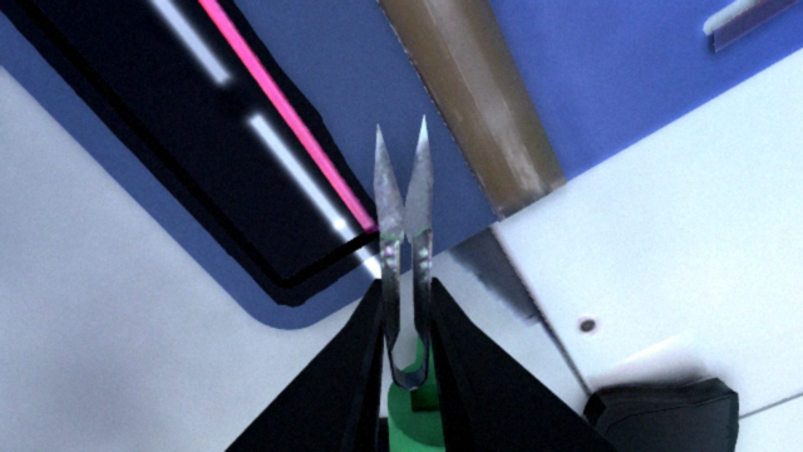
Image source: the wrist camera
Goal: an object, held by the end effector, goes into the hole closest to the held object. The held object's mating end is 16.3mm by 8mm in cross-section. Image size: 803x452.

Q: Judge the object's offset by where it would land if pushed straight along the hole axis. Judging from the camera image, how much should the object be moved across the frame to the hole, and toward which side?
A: 11.1 mm toward the right

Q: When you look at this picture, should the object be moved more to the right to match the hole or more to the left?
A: right

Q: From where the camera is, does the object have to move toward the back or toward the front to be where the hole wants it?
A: back
